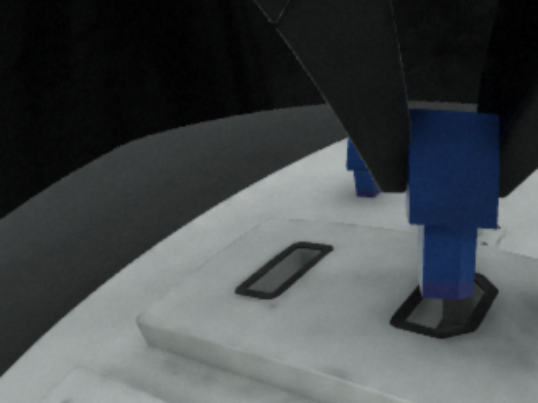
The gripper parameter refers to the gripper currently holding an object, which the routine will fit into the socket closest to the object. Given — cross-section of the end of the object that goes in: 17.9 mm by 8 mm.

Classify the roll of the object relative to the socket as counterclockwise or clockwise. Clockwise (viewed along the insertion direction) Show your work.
Across its bottom, its midline runs from [419, 285] to [467, 287]
Matched to the socket, that would run from [420, 282] to [466, 289]
So it's rolled about 25° counterclockwise
=> counterclockwise
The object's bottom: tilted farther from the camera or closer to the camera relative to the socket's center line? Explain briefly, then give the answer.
If it were straight, the object would be seen about 58° from end-on
It's seen about 77° from end-on
Its tail end leans 77 - 58 = 19° farther from the camera, so its bottom points closer to the camera
=> closer
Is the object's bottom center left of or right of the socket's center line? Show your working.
Bottom at [443, 285], socket at [450, 299]
Gap along the axis ≈ 5.3 mm
Pushed straight in, it lands at [442, 312]
Its miss has a component of 7.2 px left
Scale that way ≈ 5.7 px/mm
Offset = 7.2 / 5.7 = 1.3 mm
=> left
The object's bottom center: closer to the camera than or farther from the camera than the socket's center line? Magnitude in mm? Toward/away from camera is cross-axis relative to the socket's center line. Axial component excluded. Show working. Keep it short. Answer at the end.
Bottom at [443, 285], socket at [450, 299]
Gap along the axis ≈ 5.3 mm
Pushed straight in, it lands at [442, 312]
Its miss has a component of 12.9 px closer to the camera
Scale that way ≈ 3.16 px/mm
Offset = 12.9 / 3.16 = 4.1 mm
=> 4.1 mm closer
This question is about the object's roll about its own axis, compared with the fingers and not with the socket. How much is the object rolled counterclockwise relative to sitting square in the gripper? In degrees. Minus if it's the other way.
-2
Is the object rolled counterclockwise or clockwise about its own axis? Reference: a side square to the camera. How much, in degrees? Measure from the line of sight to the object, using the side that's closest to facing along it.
6° counterclockwise
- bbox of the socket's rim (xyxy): [407, 271, 484, 328]
